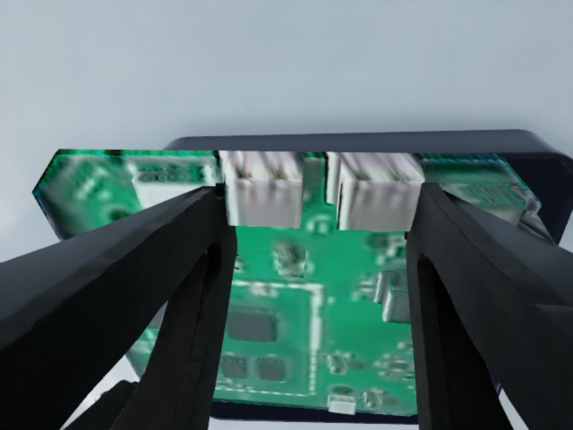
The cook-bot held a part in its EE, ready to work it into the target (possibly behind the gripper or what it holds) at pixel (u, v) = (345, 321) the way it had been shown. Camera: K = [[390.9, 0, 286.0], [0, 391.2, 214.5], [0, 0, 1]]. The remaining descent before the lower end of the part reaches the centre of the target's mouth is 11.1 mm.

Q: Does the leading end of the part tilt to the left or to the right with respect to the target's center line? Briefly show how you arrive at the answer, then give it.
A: Leading end at [281, 316]
10 mm back along its center line: [277, 349]
If it were straight, that would be at [279, 345]
The difference has a component of 2.2 px to the left
At about 3.95 px/mm, that's 2.2 / 3.95 = 0.6 mm
Its back end leans asin(0.6 / 10) = 3° that way, so its leading end points to the right
Answer: Right
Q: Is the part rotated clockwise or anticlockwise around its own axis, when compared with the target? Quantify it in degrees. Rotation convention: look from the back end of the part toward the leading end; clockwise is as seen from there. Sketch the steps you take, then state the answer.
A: Across its leading end, its midline runs from [101, 306] to [479, 326]
Matched to the target, that would run from [102, 307] to [479, 326]
So it's rolled about 0°
Answer: 0 degrees
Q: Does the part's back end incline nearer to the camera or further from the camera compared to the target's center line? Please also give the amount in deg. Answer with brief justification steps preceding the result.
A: Leading end at [281, 316]
10 mm back along its center line: [277, 349]
If it were straight, that would be at [279, 345]
The difference has a component of 4.0 px further from the camera
At about 2.7 px/mm, that's 4.0 / 2.7 = 1.5 mm
Its back end leans asin(1.5 / 10) = 9° that way, so its leading end points nearer to the camera
Answer: Further, 9 degrees
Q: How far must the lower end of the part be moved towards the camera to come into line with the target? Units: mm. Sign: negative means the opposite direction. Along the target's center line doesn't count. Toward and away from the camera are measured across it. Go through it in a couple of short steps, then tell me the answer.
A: Leading end at [281, 316], target at [345, 321]
Gap along the axis ≈ 11.1 mm
Pushed straight in, it lands at [283, 288]
Its miss has a component of 33.0 px nearer to the camera
Scale that way ≈ 2.41 px/mm
Offset = 33.0 / 2.41 = 13.7 mm
Answer: -13.7
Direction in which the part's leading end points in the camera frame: [0.09, -0.64, 0.76]
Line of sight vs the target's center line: 47 degrees
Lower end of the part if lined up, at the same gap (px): [348, 350]
